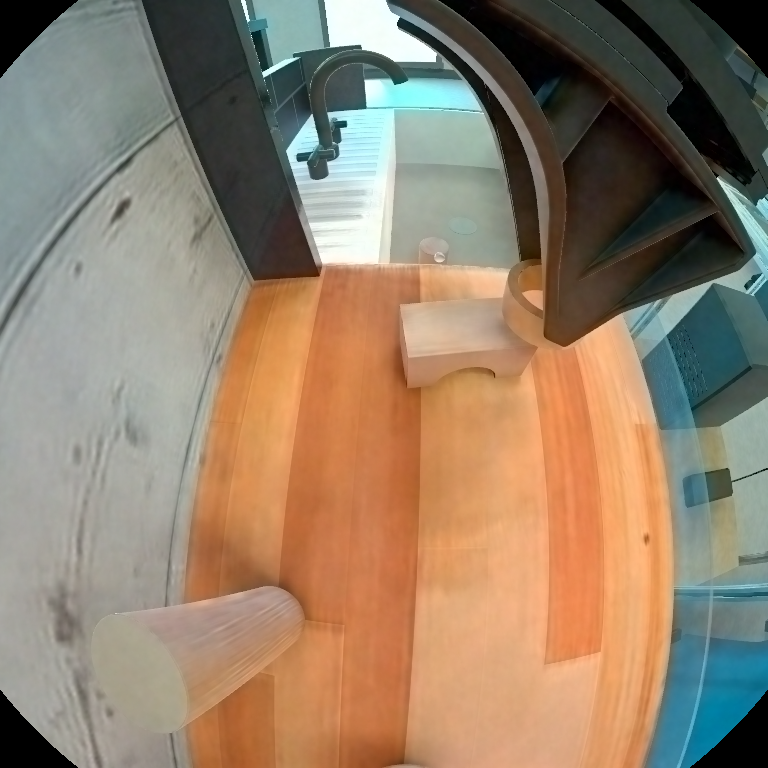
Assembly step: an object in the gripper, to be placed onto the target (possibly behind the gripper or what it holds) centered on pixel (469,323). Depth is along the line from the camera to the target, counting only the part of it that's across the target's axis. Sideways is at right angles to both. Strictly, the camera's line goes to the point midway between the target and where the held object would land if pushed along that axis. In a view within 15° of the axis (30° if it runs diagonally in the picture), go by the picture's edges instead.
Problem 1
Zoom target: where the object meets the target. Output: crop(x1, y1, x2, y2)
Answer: crop(300, 160, 700, 560)
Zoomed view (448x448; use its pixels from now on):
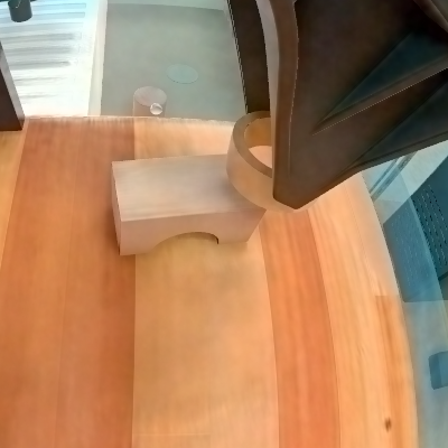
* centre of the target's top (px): [190, 183]
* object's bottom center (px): [274, 172]
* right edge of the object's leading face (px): [320, 191]
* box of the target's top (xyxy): [110, 152, 269, 221]
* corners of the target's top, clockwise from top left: [110, 161], [247, 152], [269, 207], [120, 221]
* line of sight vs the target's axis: 38°
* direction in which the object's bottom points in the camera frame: [0.10, 0.53, 0.84]
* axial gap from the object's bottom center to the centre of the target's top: 12 mm
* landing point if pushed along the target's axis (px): [265, 190]
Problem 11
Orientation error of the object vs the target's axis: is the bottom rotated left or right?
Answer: right
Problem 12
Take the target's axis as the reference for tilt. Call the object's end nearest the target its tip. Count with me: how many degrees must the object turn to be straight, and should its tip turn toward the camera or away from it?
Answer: 4 degrees, away from the camera.
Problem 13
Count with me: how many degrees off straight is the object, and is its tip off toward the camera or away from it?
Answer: 4 degrees, toward the camera.
